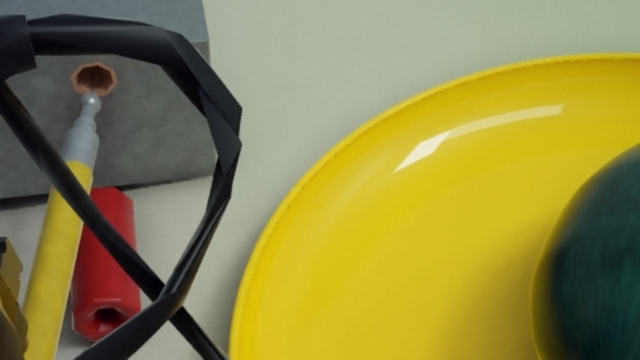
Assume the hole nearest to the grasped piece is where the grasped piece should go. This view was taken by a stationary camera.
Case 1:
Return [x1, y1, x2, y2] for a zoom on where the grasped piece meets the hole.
[10, 30, 150, 170]
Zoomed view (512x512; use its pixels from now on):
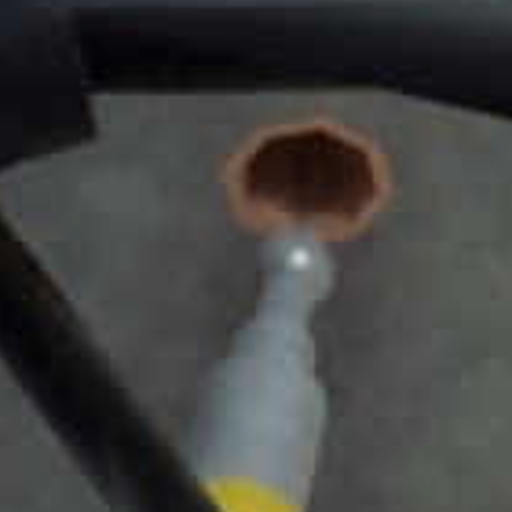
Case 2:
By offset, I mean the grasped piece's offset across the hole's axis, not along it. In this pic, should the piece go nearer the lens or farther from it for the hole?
Farther
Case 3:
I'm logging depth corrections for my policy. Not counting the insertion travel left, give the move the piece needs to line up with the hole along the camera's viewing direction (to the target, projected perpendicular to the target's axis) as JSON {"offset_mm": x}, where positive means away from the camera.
{"offset_mm": 2.4}
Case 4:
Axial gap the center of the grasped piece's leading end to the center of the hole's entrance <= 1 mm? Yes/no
No
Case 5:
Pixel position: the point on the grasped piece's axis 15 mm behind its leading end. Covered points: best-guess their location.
(270, 371)
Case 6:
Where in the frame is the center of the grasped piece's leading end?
(302, 229)
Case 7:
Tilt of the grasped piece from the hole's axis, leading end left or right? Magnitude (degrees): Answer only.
11° right
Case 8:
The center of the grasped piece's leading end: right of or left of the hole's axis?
Left
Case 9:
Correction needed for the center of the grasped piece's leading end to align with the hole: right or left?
Right
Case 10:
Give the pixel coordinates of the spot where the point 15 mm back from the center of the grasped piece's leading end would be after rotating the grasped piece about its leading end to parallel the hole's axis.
(310, 362)
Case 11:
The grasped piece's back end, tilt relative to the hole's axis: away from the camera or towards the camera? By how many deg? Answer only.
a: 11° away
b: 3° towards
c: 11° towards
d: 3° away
d
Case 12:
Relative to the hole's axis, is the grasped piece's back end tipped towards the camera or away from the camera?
Away
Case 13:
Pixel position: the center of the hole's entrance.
(307, 183)
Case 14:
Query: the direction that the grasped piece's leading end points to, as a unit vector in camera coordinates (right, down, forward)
[0.03, -0.73, 0.68]
